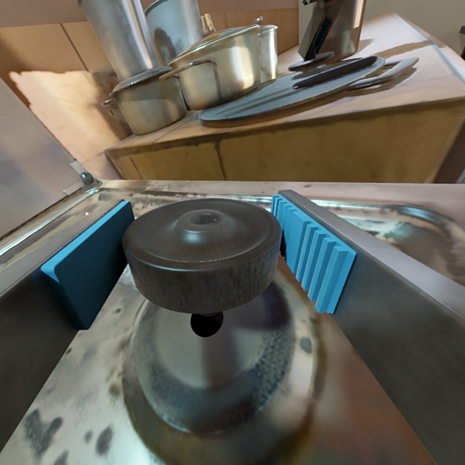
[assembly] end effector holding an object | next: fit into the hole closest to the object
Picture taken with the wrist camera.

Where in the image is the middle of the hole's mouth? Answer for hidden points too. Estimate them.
(206, 318)

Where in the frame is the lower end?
(208, 305)

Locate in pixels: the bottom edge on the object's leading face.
(208, 317)

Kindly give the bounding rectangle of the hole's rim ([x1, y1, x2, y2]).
[190, 301, 223, 337]

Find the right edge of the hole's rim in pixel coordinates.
(223, 316)

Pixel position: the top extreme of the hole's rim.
(206, 301)

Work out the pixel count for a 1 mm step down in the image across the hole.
1.7

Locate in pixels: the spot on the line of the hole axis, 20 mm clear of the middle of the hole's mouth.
(195, 303)

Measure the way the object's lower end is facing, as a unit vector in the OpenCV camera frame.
[0.05, 0.88, 0.47]

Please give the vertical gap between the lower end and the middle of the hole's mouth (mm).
14

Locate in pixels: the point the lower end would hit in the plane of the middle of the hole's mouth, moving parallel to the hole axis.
(215, 316)

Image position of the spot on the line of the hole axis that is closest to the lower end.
(199, 307)

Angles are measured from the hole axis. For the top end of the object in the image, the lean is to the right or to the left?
right

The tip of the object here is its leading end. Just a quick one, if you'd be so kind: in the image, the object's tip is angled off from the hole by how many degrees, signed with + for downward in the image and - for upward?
+13°
